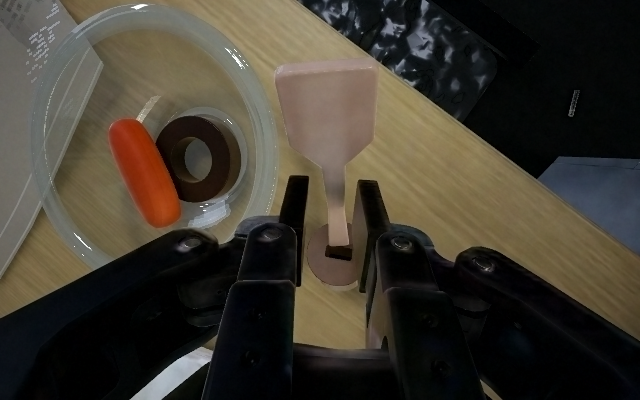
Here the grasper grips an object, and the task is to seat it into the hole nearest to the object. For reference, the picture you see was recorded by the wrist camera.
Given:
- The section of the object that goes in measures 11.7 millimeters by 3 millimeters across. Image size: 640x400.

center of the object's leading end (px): (338, 243)
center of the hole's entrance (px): (338, 252)
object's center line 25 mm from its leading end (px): (338, 231)
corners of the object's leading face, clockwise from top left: (329, 241), (347, 240), (348, 245), (329, 246)
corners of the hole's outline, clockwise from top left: (326, 244), (353, 249), (351, 261), (324, 256)
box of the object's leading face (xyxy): [329, 240, 348, 246]
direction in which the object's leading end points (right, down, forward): [0.07, 0.36, 0.93]

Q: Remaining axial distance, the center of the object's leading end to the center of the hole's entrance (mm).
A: Hard to tell from nearly end-on: about 0 to 15 mm. A side view would settle it.
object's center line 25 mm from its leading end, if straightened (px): (337, 234)

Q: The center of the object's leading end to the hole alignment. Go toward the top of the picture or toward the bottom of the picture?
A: down

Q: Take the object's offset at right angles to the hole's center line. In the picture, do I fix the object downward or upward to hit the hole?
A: Fix it downward in the picture.

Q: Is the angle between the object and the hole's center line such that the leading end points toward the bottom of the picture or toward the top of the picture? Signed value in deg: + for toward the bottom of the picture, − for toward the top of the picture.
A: 3.3

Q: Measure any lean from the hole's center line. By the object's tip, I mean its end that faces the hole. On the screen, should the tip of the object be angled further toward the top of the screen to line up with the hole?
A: Yes

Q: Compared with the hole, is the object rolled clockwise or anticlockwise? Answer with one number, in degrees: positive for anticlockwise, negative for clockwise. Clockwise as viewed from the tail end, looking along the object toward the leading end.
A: 13.5
